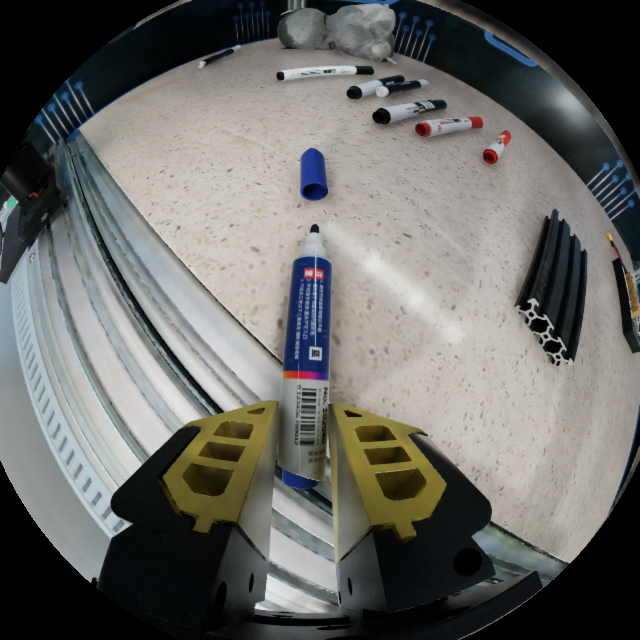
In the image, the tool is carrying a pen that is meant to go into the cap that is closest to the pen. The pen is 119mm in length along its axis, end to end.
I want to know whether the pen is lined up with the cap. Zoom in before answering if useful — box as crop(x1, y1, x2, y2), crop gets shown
crop(230, 150, 370, 290)
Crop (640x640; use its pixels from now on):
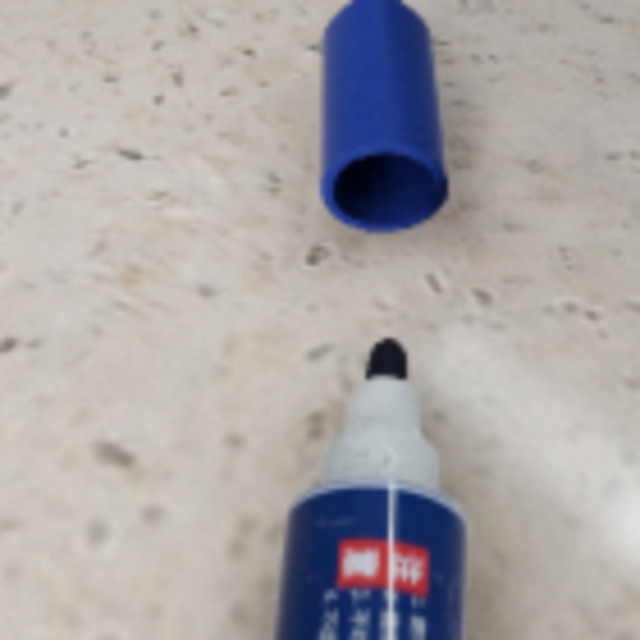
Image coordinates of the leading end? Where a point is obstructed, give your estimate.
x=389, y=340
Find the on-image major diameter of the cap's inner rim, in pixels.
104 px
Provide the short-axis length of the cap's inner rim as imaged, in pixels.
71 px
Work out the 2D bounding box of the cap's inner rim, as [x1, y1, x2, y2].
[332, 153, 436, 225]
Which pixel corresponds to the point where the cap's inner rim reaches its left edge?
x=332, y=193
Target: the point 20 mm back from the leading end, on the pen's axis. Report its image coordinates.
x=378, y=492
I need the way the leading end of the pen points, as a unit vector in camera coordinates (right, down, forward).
[0.04, -0.96, 0.28]
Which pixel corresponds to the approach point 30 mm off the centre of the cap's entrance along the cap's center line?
x=395, y=382
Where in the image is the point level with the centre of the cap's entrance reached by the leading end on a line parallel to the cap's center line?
x=381, y=202
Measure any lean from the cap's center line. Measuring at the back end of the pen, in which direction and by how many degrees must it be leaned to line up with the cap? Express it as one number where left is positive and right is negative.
-6°
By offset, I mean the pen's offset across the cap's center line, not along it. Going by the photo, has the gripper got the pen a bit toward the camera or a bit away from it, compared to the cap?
A bit away from the camera, 2 mm.
